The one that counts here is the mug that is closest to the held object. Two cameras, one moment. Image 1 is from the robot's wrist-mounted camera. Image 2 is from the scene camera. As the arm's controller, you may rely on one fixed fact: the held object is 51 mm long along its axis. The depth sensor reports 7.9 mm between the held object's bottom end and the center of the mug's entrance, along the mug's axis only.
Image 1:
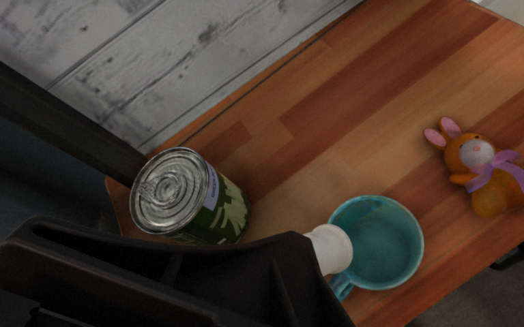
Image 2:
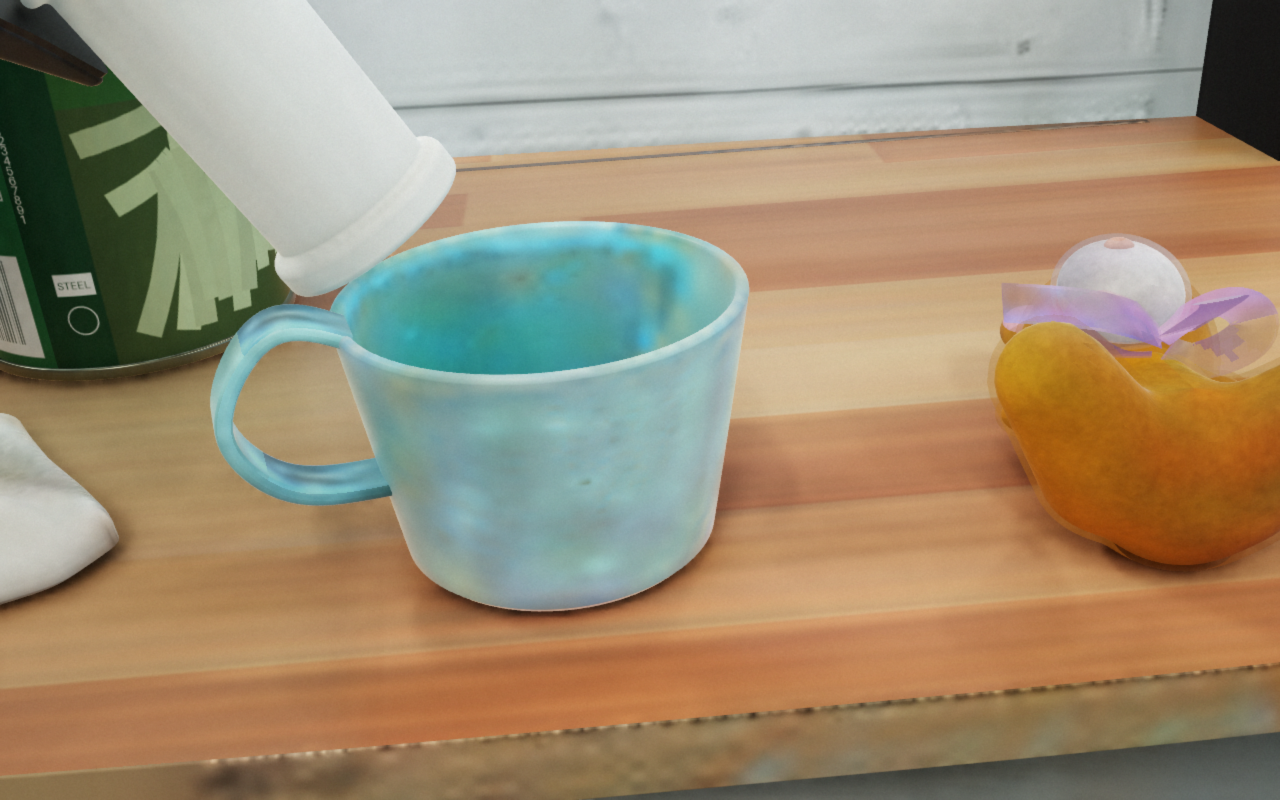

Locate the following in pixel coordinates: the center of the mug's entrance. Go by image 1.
(371, 239)
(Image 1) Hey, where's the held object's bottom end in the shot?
(331, 247)
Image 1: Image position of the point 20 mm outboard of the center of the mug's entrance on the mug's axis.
(368, 231)
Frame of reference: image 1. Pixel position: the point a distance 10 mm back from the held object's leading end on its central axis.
(322, 251)
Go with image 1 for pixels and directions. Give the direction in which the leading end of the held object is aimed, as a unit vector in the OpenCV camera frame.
[0.68, -0.01, 0.74]
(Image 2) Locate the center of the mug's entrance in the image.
(539, 288)
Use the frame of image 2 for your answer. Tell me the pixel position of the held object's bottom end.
(376, 228)
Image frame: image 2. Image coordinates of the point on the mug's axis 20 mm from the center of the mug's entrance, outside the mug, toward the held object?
(526, 149)
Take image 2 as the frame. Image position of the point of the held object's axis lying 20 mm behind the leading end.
(281, 117)
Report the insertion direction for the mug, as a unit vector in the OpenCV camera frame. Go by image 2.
[0.05, 0.89, 0.45]
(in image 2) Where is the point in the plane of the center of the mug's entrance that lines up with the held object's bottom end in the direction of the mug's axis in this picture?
(384, 280)
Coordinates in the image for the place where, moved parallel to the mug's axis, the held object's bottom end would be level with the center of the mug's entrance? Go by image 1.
(333, 250)
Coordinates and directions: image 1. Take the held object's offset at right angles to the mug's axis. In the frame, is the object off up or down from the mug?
down
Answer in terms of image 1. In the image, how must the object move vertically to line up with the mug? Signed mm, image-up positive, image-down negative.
+4.9 mm
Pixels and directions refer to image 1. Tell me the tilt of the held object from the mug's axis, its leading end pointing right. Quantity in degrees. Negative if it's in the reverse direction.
23
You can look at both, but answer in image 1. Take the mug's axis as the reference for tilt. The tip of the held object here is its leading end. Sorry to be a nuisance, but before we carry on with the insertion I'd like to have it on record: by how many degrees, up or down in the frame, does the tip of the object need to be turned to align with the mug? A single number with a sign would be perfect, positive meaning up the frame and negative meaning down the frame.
-20°
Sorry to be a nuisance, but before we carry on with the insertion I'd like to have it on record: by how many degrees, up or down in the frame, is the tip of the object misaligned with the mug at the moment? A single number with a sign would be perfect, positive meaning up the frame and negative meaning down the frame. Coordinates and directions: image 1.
+20°
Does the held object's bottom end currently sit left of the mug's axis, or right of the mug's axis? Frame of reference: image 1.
left
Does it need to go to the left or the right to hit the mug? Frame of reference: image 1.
right
